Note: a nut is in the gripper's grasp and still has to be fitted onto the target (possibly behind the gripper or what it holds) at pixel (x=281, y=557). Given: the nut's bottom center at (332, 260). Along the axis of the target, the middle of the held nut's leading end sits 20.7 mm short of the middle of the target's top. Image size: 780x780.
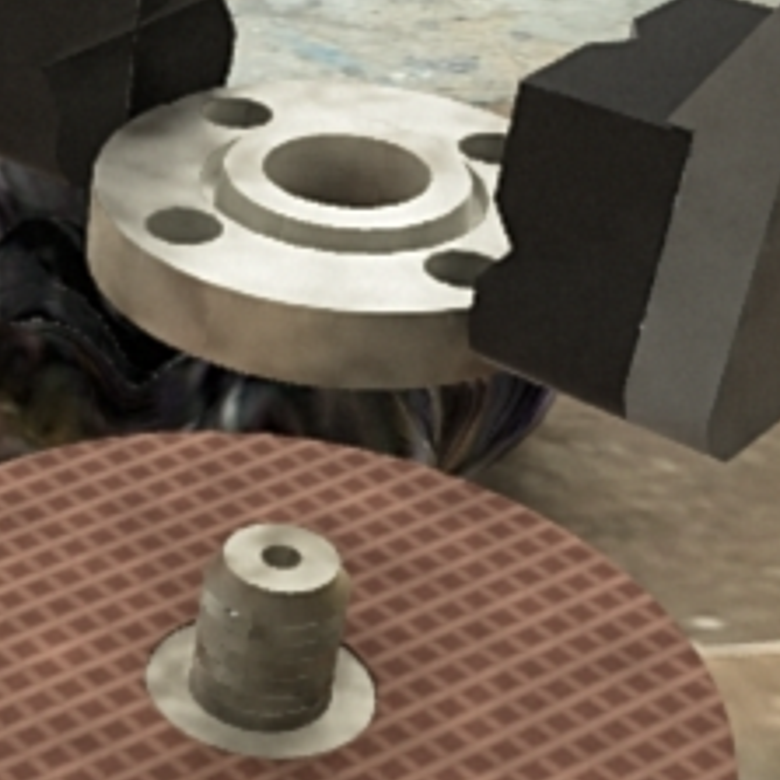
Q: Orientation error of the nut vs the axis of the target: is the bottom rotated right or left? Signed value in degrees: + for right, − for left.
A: 0
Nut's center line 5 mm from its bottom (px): (344, 185)
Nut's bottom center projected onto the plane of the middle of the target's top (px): (286, 535)
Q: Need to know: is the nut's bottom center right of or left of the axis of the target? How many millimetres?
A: Right, 0.1 mm
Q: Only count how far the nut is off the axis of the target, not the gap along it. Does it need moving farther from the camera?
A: No.
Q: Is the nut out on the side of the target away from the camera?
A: Yes
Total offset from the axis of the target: 2.6 mm
